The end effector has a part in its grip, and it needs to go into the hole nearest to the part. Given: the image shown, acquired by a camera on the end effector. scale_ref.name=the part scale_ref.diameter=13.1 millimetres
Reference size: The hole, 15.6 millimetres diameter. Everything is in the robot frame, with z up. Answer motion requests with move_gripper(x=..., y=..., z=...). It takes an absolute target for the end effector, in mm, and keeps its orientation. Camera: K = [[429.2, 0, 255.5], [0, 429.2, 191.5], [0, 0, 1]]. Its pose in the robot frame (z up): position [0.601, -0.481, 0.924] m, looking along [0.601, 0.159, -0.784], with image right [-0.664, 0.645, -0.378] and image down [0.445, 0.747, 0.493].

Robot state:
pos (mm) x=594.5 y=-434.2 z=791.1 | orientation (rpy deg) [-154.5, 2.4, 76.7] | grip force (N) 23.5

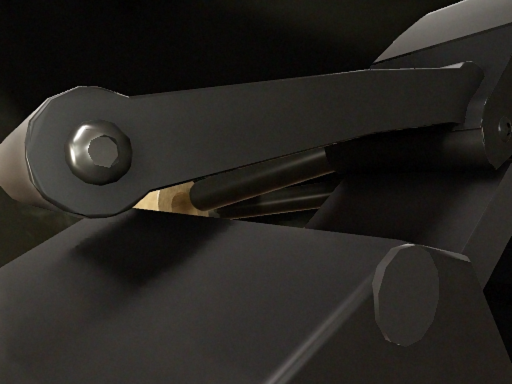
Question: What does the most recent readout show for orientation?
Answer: [-154.5, 2.4, 76.7]
